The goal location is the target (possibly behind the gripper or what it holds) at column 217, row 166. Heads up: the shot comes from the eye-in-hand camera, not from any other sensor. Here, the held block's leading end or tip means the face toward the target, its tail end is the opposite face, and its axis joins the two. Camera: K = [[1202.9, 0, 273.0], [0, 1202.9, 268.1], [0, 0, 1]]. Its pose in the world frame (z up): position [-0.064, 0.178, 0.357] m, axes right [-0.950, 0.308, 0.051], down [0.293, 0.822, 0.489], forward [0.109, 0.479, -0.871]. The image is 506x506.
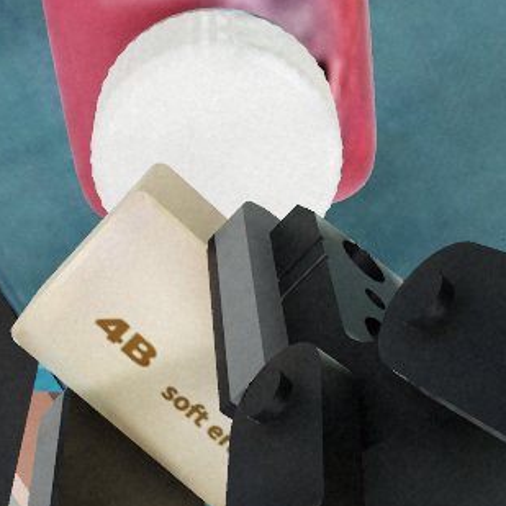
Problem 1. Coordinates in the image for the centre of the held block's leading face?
(217, 336)

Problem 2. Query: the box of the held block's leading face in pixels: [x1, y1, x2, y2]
[30, 157, 404, 497]

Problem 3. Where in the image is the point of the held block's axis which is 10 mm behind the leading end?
(205, 370)

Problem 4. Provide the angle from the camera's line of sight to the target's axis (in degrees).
24.4 deg

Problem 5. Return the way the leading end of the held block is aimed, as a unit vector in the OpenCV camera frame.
[0.10, -0.37, 0.92]

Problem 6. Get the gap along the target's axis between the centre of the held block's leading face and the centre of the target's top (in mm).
37 mm

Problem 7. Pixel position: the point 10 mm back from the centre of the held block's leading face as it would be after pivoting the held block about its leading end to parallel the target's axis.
(218, 379)

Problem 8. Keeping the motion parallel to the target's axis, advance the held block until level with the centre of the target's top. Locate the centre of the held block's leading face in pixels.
(214, 213)

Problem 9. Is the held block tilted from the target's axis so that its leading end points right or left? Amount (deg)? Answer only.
Right, 8.7 deg

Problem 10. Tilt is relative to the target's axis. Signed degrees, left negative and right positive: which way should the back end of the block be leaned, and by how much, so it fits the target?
+8.7°

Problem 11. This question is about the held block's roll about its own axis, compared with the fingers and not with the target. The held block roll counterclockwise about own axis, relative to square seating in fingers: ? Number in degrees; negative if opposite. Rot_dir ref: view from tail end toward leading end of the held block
-0.9

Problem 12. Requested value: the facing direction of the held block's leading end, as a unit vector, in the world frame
[-0.10, 0.17, -0.98]

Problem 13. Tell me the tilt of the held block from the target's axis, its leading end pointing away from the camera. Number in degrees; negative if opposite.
7.4

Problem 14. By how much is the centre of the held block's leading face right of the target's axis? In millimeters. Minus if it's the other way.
-1

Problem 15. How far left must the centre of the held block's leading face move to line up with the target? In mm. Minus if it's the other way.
-1

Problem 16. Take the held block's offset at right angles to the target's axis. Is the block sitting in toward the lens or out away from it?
out

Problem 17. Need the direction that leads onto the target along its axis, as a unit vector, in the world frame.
[0.00, 0.00, -1.00]

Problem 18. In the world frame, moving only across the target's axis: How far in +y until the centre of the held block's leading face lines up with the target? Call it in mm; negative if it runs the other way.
-8

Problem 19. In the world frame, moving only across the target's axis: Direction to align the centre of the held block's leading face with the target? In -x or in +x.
-x

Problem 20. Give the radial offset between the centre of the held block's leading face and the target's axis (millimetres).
8 mm
